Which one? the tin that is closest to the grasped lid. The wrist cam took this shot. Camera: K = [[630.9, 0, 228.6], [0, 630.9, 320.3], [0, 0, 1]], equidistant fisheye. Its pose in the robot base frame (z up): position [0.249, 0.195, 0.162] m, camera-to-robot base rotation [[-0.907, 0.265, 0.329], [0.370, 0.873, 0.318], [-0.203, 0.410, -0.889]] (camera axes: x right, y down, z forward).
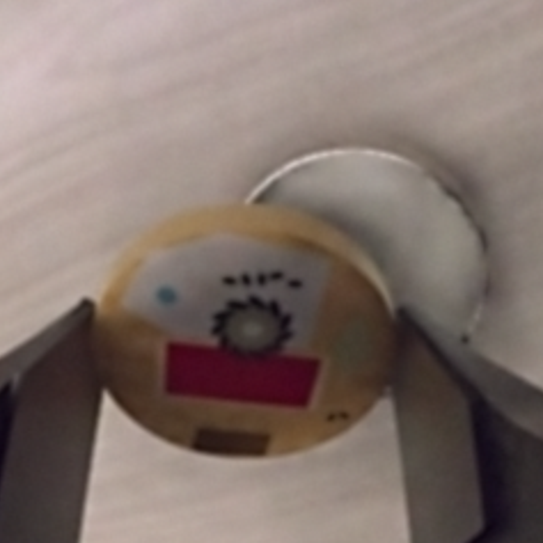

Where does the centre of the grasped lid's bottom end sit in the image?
(244, 335)

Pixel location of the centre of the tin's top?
(353, 284)

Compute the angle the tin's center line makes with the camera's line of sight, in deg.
21°

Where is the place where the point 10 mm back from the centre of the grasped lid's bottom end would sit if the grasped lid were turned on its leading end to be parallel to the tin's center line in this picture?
(236, 355)

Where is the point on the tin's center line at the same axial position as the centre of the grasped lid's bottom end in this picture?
(352, 304)

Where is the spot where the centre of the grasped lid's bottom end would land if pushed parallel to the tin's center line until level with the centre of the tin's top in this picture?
(253, 314)

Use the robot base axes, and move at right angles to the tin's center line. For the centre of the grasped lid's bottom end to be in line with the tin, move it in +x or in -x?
-x

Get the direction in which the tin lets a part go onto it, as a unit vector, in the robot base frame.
[0.00, 0.00, -1.00]

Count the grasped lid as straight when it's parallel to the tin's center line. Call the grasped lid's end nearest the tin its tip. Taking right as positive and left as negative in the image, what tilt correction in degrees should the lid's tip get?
11°

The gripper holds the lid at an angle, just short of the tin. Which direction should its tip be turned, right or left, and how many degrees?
Right, 11 degrees

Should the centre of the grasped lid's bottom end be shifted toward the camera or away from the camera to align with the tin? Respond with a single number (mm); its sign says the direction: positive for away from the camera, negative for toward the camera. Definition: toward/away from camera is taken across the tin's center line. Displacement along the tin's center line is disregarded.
-14.4

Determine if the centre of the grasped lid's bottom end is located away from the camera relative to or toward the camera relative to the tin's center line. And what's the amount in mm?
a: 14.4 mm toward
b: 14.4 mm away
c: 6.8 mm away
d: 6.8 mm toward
b

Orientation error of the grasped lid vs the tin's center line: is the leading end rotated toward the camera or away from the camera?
Toward

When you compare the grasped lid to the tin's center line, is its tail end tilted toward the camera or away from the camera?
Away

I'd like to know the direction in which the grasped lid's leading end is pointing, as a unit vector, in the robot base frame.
[0.05, -0.28, -0.96]

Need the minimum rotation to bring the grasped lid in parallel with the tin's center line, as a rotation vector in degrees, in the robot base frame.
[16, 3, 0]

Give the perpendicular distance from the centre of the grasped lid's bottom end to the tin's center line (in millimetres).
26.3 mm
